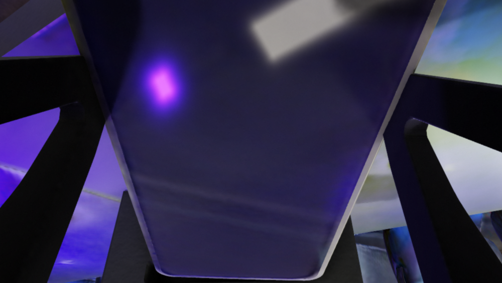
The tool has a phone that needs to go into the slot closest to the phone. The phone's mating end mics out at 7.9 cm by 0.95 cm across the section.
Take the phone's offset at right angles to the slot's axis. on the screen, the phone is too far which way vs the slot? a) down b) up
a
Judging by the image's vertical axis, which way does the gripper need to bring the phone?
Up
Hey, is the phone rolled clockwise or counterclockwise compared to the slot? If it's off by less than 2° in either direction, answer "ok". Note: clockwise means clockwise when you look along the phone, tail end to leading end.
ok
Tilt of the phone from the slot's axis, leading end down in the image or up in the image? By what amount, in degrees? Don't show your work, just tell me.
Down, 12°
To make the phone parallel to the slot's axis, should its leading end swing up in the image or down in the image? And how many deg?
Up, 12°
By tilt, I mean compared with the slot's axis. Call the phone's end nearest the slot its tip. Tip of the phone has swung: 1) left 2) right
1
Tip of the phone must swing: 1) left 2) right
2
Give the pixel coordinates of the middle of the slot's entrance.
(223, 270)
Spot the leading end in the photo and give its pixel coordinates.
(239, 270)
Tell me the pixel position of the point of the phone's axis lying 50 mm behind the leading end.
(242, 212)
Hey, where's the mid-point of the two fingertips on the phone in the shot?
(248, 86)
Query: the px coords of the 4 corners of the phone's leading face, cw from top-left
(170, 259), (309, 263), (311, 282), (166, 278)
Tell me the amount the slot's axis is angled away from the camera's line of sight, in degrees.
14°
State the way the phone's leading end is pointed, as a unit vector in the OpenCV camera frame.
[-0.05, 0.73, 0.68]
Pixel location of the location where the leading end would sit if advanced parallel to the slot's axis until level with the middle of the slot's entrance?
(240, 272)
